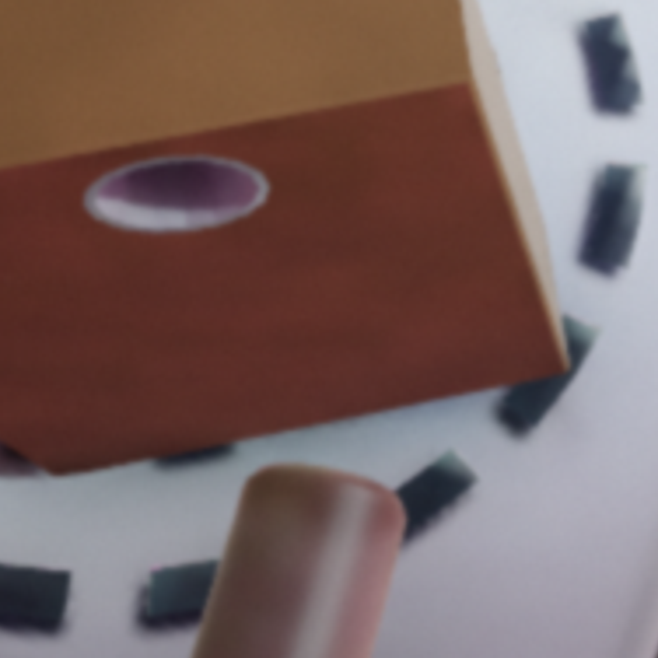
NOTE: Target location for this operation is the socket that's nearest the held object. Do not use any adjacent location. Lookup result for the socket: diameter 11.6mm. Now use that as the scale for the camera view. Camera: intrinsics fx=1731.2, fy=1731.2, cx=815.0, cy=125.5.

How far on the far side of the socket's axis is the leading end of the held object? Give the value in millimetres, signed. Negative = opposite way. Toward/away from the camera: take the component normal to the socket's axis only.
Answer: -6.7
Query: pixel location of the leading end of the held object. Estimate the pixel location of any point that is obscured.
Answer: [329, 488]
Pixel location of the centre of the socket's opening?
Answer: [178, 195]
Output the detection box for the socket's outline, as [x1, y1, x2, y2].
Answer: [96, 161, 257, 228]
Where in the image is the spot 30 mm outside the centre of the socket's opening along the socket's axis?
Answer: [208, 585]
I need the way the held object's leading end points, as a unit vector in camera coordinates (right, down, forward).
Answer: [0.13, -0.85, 0.50]
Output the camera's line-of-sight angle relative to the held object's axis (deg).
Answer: 74
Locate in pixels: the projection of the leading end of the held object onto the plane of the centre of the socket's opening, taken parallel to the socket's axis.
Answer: [292, 146]
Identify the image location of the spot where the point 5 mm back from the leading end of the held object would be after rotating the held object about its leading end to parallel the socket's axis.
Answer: [337, 560]
